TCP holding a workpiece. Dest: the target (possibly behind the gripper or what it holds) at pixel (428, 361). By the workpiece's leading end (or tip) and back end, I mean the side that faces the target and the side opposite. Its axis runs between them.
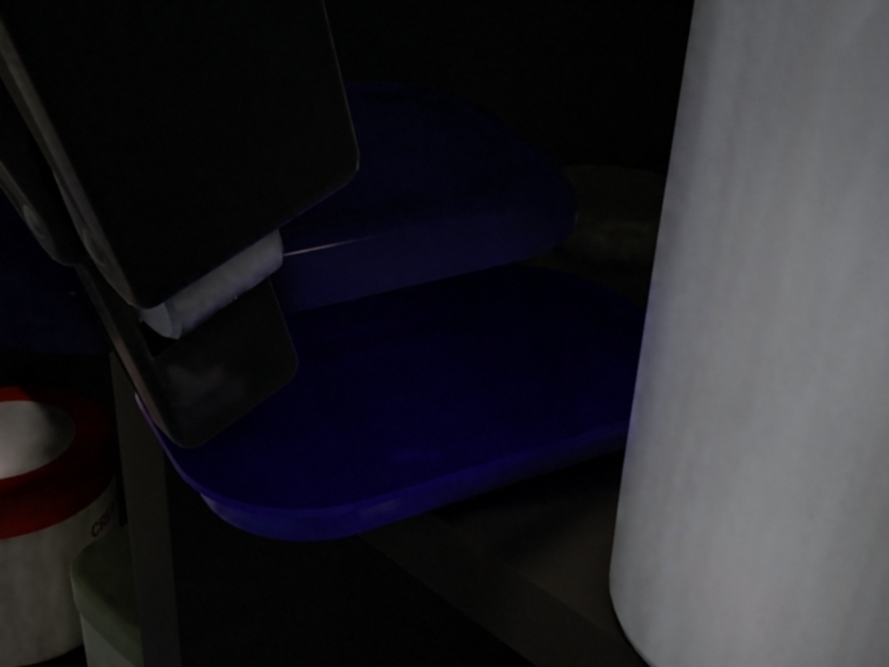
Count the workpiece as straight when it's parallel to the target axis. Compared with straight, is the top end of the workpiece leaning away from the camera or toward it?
Toward

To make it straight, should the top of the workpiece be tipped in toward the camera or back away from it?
It should be tipped 6 degrees back away from the camera.

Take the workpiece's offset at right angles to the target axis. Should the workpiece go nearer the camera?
No

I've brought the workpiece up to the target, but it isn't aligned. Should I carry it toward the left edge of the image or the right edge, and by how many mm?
The right edge, 31.3 mm

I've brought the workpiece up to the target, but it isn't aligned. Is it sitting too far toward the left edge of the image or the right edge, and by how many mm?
The left edge, 31.3 mm
